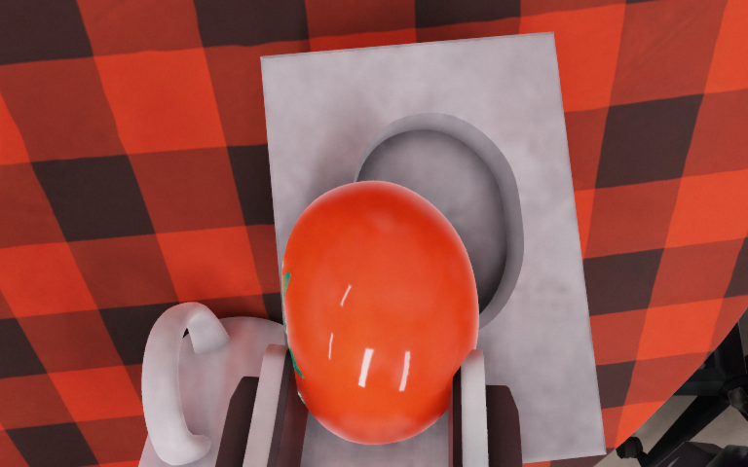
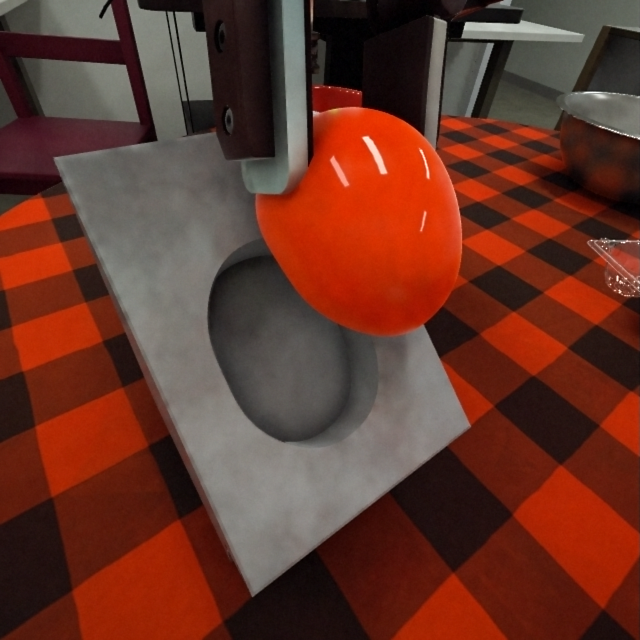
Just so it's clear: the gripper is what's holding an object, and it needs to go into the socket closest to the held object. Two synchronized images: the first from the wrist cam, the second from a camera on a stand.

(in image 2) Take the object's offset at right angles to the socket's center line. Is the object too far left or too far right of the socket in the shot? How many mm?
Right, 7.6 mm
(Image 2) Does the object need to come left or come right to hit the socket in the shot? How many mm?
Left, 7.6 mm
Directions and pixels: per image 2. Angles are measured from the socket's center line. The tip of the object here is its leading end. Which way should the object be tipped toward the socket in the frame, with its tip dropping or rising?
rising
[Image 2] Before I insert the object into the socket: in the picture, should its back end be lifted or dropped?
Dropped
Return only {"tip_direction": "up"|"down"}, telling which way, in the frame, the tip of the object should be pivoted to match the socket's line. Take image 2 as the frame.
{"tip_direction": "up"}
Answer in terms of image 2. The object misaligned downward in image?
No
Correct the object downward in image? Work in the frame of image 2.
Yes
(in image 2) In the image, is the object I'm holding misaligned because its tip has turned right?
Yes
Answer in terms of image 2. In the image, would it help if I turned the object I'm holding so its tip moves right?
No
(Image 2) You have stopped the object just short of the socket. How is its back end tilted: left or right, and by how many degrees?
Left, 7°
